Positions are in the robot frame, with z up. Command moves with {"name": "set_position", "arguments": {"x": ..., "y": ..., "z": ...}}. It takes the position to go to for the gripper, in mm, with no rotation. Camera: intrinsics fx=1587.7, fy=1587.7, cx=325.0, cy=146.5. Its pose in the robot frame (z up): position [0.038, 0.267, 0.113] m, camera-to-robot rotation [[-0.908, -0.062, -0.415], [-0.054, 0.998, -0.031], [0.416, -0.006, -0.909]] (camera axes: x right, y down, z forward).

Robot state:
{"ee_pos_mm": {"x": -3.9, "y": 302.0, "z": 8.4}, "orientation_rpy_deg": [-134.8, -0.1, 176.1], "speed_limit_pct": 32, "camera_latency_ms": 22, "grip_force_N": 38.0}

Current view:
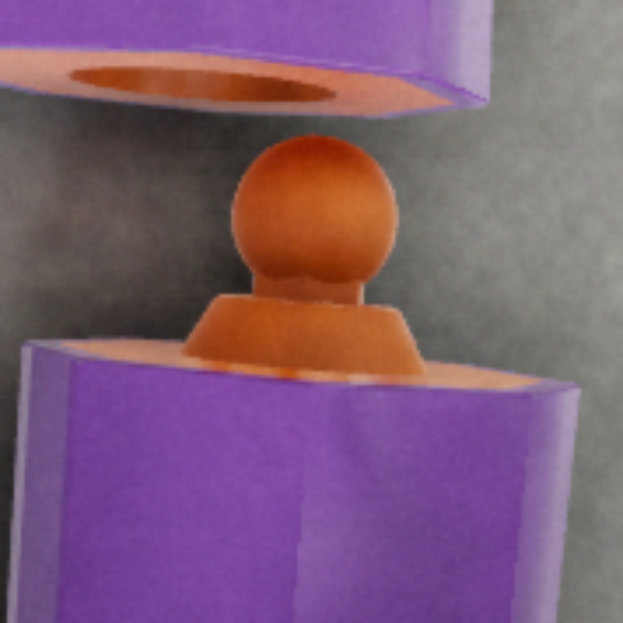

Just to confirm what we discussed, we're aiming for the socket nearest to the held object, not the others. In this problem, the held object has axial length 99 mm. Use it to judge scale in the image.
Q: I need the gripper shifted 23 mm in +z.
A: {"name": "set_position", "arguments": {"x": -3.9, "y": 302.0, "z": 31.4}}

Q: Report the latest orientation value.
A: [-134.8, -0.1, 176.1]
